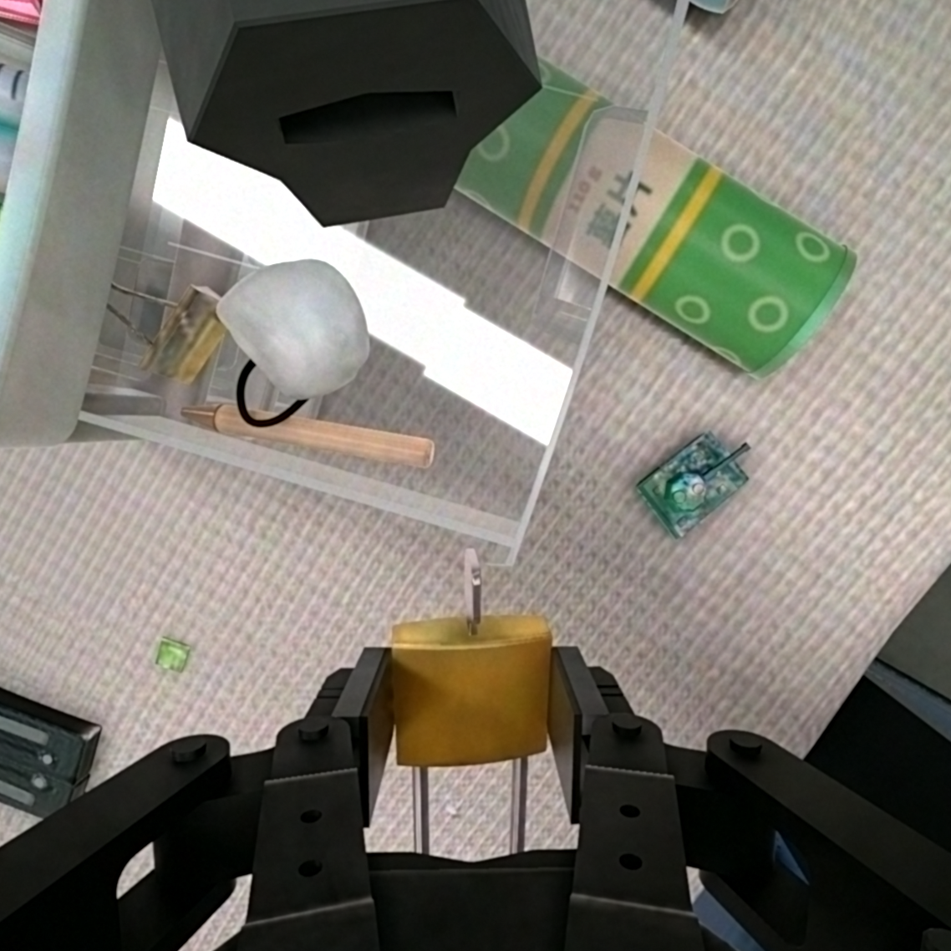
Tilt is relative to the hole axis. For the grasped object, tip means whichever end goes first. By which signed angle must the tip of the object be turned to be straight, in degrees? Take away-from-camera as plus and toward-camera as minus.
+14°

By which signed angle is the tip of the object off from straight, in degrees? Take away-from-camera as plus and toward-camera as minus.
-14°

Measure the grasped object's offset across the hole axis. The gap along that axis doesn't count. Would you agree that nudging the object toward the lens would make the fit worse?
Yes

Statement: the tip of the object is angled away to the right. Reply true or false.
true

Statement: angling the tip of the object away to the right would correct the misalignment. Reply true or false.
false
